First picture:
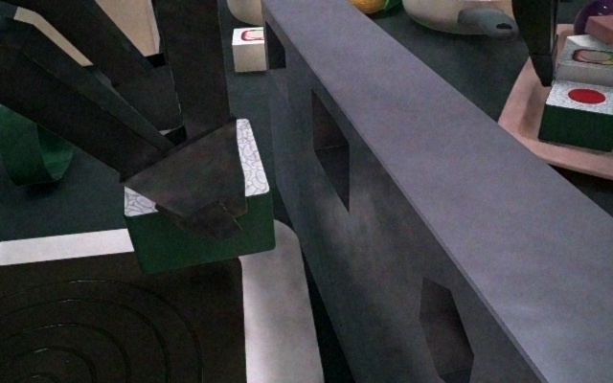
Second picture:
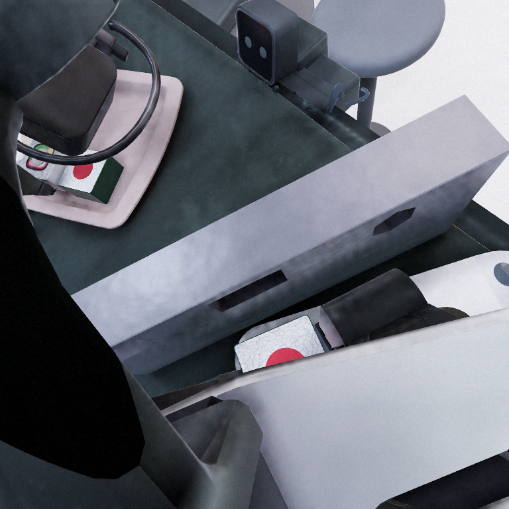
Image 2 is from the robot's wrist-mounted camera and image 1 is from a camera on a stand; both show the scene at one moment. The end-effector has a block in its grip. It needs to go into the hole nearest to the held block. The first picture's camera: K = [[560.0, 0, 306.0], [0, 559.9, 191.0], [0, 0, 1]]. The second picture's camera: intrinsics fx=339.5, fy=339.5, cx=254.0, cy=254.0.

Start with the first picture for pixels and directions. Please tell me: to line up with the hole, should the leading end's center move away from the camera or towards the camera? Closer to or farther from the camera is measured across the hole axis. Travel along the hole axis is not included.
towards
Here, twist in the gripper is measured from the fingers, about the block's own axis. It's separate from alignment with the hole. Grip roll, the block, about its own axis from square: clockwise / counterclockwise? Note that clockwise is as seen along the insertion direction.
clockwise
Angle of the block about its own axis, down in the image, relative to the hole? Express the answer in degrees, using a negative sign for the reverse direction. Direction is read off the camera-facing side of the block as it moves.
7
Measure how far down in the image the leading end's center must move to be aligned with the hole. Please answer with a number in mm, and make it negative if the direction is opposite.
-6
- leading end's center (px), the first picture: [262, 180]
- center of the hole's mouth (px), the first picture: [329, 147]
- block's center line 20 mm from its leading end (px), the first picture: [192, 192]
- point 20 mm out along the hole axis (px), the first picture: [261, 158]
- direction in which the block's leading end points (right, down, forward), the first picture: [0.97, -0.17, 0.17]
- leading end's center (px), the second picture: [271, 332]
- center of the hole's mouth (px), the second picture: [249, 292]
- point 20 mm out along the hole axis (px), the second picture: [266, 331]
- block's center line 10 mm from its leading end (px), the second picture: [280, 352]
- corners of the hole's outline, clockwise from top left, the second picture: [206, 305], [280, 268], [288, 280], [222, 312]
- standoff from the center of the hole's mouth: 21 mm
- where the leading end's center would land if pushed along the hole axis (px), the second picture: [255, 293]
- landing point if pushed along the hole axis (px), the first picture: [330, 169]
